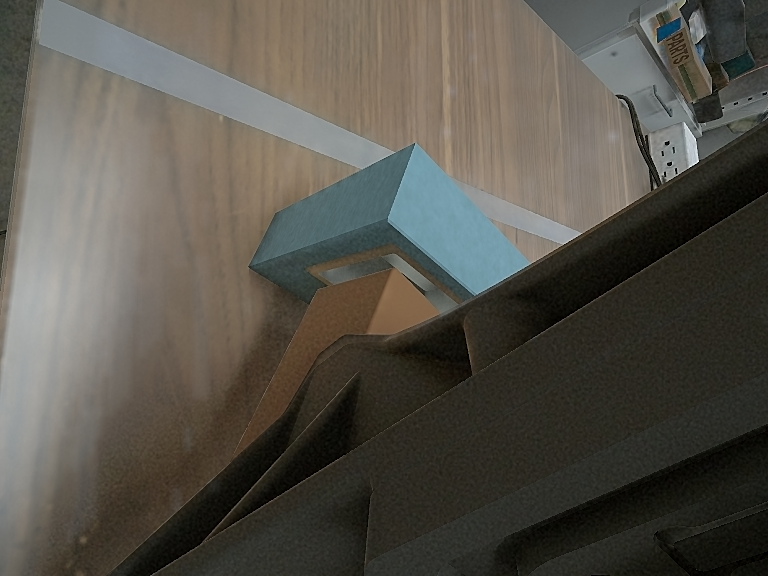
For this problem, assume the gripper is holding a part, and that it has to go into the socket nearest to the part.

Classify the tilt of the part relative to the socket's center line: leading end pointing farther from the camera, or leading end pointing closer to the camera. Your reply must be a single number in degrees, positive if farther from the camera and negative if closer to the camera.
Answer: 8

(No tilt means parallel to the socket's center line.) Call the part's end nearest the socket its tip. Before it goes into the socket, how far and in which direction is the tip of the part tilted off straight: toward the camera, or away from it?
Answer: 8° away from the camera

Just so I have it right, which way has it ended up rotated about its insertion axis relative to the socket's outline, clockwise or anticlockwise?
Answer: Clockwise

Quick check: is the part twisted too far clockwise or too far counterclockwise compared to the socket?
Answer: clockwise

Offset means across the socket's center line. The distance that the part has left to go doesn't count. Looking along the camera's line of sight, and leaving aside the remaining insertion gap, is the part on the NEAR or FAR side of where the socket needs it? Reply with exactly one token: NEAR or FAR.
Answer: NEAR

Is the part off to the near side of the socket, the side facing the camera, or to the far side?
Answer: near

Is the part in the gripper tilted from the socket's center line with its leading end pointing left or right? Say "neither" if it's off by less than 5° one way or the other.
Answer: neither

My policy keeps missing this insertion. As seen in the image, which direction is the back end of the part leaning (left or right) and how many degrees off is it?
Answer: Left, 2 degrees
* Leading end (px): (400, 320)
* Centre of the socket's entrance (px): (404, 302)
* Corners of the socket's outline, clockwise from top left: (316, 273), (394, 253), (493, 332), (411, 336)
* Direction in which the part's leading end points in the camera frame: [0.32, -0.78, 0.54]
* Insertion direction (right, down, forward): [0.30, -0.86, 0.41]
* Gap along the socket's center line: 10.0 mm
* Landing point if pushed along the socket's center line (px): (407, 297)
